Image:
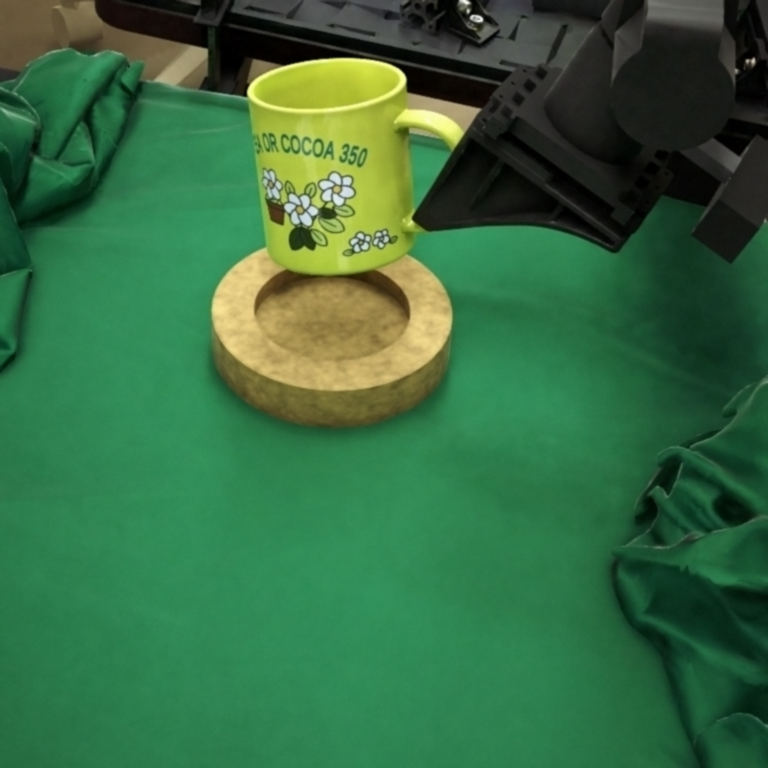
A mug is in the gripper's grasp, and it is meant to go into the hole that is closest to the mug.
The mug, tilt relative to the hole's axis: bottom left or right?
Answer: right

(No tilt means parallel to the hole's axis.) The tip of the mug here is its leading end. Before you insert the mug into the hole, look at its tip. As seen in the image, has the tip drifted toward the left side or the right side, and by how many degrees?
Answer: The right side, 7 degrees

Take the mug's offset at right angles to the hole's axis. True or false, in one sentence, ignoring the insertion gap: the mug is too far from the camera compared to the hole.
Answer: False, it is not too far from the camera.

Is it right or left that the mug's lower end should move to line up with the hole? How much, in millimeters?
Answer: left, 4.2 mm

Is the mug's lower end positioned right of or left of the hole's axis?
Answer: right

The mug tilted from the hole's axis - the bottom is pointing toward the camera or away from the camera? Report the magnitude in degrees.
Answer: toward, 15°

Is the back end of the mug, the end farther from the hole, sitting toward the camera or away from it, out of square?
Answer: Away from it
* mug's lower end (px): (342, 246)
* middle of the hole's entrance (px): (332, 309)
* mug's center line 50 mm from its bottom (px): (334, 162)
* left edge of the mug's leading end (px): (268, 251)
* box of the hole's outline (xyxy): [254, 260, 410, 360]
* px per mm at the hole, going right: 1.7
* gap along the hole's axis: 47.3 mm
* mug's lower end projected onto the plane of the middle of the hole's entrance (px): (339, 311)
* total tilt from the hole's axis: 16°
